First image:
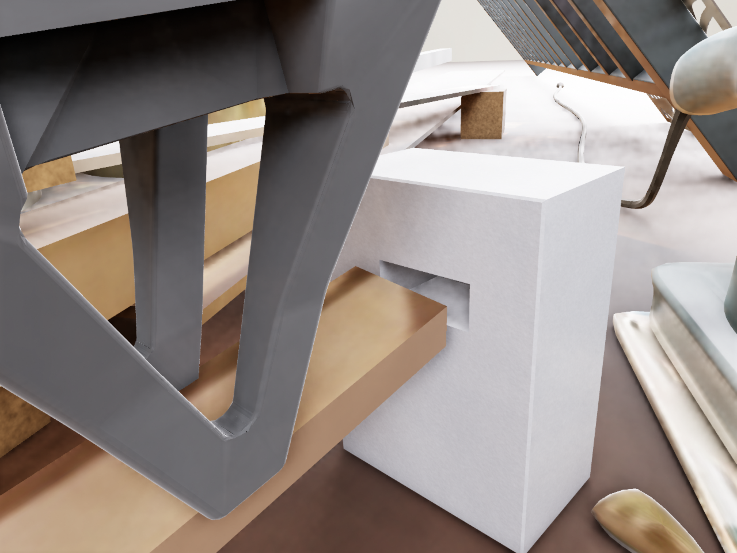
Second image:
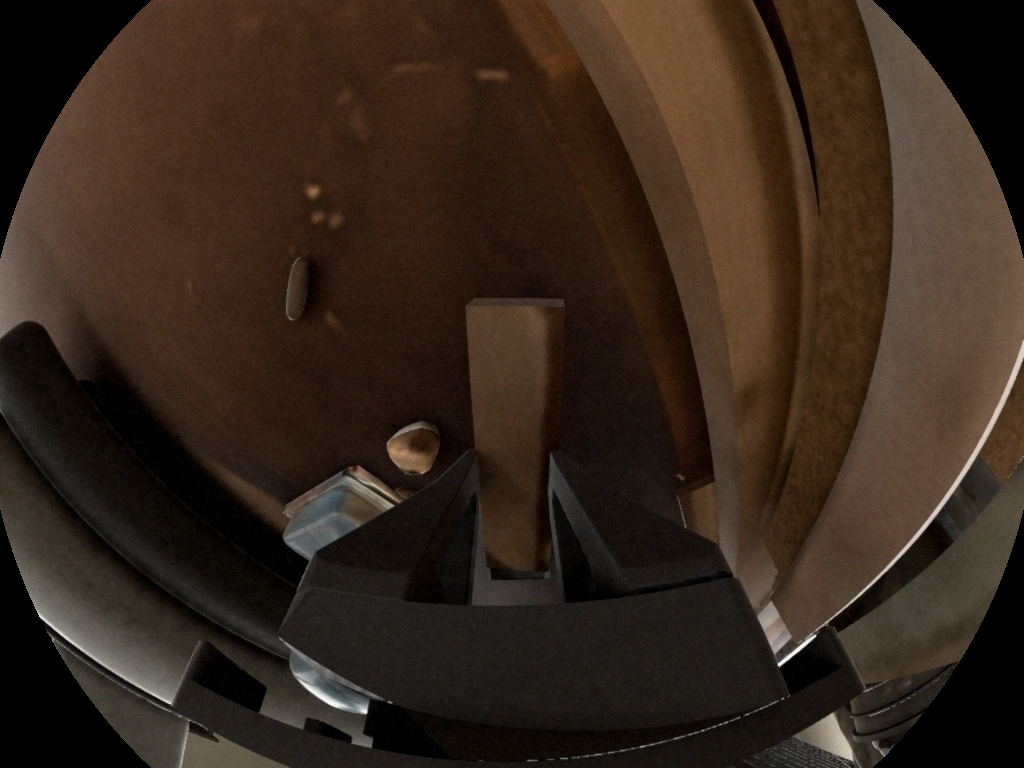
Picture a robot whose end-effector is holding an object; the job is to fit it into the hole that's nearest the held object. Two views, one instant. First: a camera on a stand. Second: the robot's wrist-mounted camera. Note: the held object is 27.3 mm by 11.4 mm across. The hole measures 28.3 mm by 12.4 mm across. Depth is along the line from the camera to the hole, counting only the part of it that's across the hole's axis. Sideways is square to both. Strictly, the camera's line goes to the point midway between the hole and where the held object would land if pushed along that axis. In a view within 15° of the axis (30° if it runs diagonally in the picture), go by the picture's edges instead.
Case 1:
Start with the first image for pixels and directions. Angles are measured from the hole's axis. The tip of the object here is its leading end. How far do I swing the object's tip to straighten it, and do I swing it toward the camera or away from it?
5°, away from the camera
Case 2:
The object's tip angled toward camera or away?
toward
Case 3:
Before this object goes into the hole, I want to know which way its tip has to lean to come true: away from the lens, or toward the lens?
Away from the lens
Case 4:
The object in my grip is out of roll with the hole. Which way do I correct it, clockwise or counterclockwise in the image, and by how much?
Counterclockwise, by 8°.
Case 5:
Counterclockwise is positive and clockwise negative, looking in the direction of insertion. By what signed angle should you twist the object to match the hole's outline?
+8°
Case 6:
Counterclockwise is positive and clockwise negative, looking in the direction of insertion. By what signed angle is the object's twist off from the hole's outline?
-8°
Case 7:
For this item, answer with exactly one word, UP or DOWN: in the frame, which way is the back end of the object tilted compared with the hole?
DOWN
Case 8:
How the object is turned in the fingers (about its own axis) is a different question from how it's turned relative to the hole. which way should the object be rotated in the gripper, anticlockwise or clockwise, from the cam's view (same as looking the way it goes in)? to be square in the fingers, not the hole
anticlockwise
